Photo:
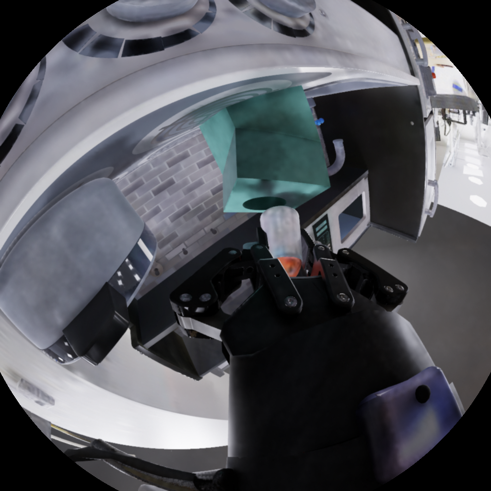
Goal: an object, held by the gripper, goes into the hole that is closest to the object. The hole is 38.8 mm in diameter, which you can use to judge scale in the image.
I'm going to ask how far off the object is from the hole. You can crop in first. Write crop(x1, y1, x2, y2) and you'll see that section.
crop(230, 190, 350, 310)
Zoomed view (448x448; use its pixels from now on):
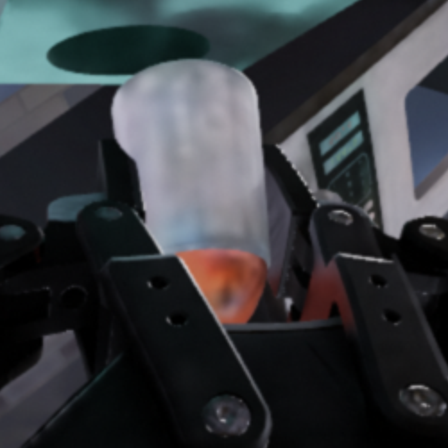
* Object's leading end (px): (183, 98)
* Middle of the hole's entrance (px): (128, 53)
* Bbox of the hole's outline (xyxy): [46, 25, 210, 75]
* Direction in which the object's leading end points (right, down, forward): [0.00, -0.91, 0.42]
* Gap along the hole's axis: 9.5 mm
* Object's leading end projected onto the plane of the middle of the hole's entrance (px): (180, 61)
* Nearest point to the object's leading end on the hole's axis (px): (131, 91)

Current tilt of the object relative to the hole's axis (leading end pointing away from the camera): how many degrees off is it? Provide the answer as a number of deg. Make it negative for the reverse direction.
+20

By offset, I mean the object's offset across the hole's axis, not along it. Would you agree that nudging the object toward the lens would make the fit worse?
No

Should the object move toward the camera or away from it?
toward

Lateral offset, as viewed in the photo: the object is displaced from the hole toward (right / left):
Right

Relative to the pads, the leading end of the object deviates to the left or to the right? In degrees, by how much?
0°
